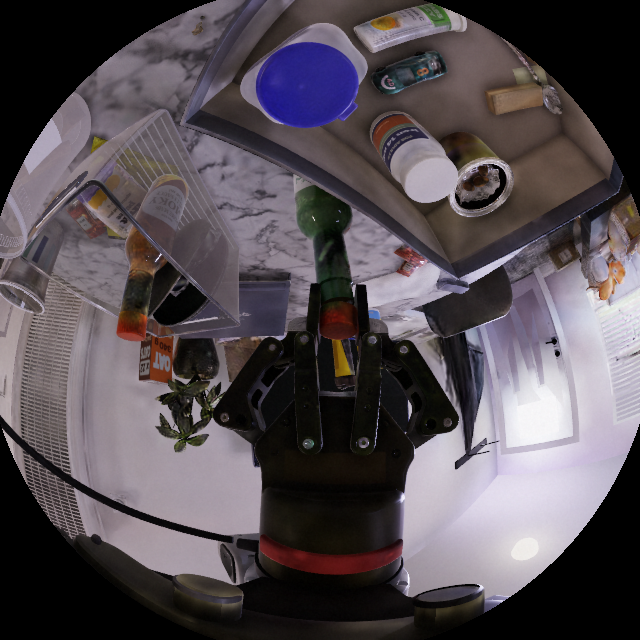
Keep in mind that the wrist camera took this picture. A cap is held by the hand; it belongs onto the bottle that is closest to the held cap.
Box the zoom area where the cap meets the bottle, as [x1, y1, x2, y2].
[270, 250, 370, 350]
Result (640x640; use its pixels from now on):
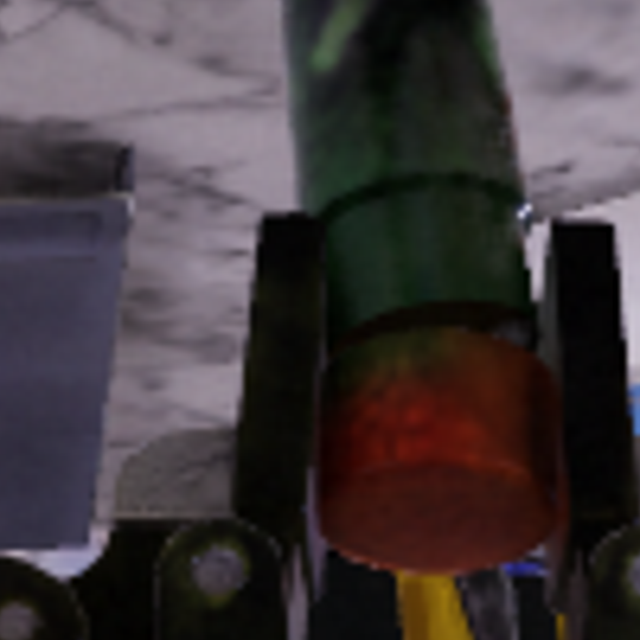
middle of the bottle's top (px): [434, 349]
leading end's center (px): [436, 395]
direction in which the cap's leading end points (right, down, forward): [0.04, -0.87, 0.50]
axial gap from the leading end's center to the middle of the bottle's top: 4.0 mm
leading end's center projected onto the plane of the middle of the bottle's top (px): [431, 360]
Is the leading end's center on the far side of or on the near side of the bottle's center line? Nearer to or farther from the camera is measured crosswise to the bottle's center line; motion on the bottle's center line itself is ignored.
far side
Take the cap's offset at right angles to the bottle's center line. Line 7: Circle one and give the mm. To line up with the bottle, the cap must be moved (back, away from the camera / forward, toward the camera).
Forward, toward the camera, 2.6 mm
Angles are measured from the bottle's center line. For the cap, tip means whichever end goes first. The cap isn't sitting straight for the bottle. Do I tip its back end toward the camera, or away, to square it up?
Away
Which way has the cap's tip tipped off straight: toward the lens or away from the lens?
Away from the lens, by 10°.
